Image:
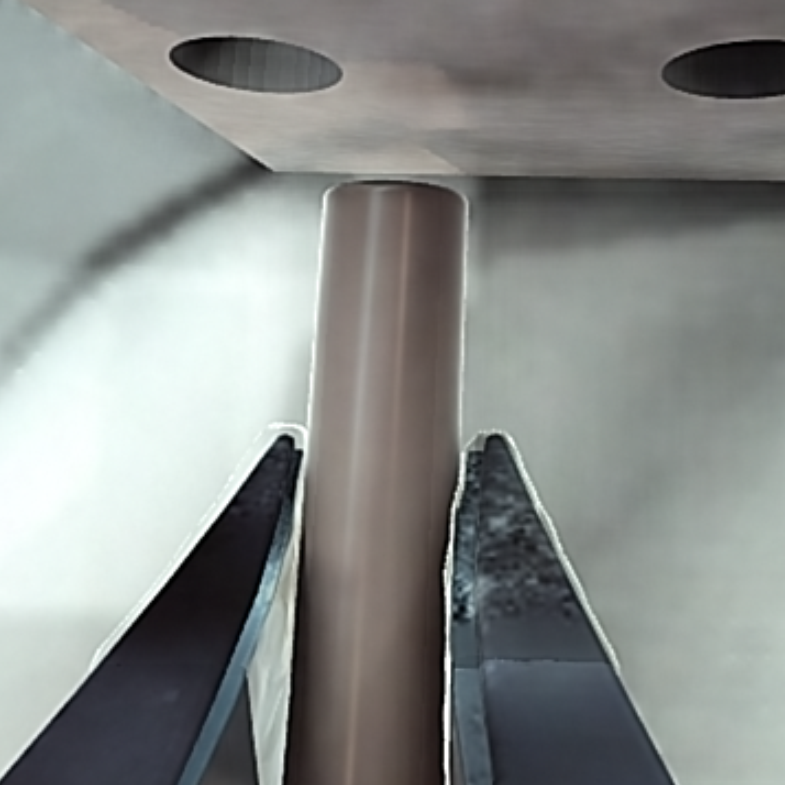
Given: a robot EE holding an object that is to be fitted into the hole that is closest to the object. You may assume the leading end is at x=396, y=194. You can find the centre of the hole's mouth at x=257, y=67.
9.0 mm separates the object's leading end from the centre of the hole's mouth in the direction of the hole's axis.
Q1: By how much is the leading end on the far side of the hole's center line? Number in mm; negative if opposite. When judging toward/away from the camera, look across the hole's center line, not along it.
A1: 4.6
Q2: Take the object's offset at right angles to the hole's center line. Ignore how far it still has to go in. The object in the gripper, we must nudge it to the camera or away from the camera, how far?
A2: To the camera, 4.6 mm.
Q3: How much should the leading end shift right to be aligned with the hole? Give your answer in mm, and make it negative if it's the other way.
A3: -12.3
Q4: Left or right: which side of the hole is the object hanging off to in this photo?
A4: right
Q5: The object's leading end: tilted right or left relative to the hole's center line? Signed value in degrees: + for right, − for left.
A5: -1
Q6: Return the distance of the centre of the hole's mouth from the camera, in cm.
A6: 10.2 cm
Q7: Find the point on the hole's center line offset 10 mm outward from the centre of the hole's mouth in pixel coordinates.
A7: x=244, y=190
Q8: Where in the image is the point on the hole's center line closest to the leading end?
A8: x=246, y=177
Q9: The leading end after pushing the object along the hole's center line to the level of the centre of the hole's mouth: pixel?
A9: x=403, y=90
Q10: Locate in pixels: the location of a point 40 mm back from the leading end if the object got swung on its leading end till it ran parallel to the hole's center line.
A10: x=363, y=747
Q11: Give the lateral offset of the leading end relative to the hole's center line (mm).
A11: 13.1 mm
